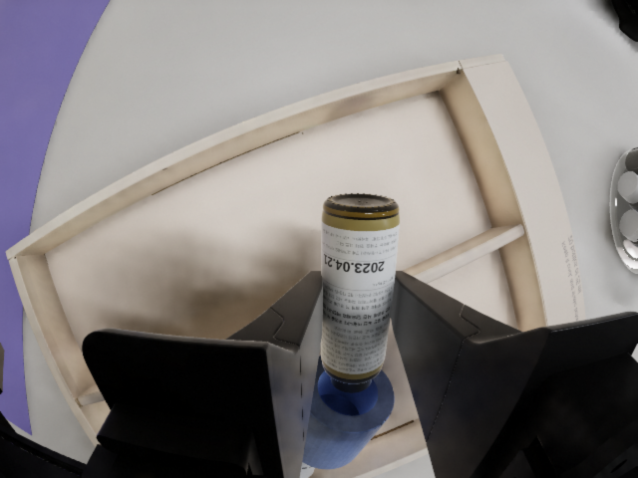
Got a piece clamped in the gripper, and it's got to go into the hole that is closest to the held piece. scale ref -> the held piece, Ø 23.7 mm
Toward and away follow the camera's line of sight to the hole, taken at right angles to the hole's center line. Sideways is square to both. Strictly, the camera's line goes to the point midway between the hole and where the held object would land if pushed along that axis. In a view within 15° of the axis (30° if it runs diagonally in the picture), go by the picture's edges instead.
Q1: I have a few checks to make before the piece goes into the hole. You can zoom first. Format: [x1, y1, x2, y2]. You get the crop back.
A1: [248, 88, 638, 478]
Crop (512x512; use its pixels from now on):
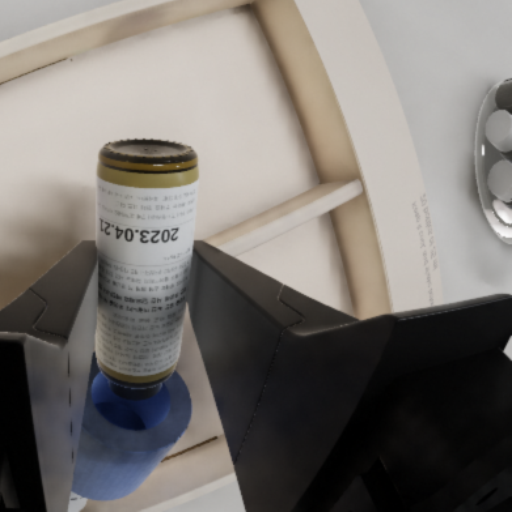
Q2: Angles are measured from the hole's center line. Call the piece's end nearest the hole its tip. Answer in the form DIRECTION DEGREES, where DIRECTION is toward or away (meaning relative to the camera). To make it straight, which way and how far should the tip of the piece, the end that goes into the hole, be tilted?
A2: away 6.1
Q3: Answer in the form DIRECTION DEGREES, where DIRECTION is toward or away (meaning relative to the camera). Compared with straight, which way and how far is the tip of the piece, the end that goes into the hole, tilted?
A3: toward 6.1
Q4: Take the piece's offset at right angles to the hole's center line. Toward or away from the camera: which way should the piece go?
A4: Toward the camera
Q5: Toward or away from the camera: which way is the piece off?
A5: Away from the camera
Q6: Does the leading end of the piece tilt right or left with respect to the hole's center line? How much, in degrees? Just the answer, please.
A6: Right, 15.7°
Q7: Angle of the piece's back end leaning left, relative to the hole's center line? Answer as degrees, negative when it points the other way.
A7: 15.7
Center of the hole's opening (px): (131, 395)
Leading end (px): (135, 381)
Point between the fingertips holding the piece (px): (133, 259)
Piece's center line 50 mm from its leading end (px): (144, 227)
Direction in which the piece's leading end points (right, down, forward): [0.00, 0.95, 0.32]
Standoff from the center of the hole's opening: 3.6 mm
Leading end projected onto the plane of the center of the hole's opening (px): (131, 388)
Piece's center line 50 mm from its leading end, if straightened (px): (194, 253)
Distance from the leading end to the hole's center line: 2.7 mm
